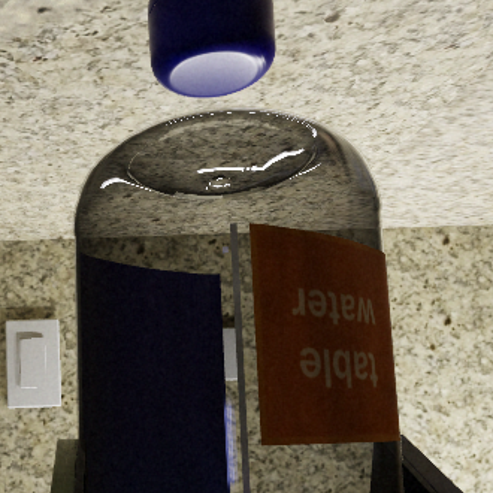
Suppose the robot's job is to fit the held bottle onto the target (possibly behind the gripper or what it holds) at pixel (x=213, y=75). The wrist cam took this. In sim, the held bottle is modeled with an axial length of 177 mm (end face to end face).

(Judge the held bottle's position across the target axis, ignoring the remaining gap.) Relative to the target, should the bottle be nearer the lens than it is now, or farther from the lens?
Farther

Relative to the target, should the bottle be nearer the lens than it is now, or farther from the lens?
Farther

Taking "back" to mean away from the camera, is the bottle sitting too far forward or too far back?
too far forward
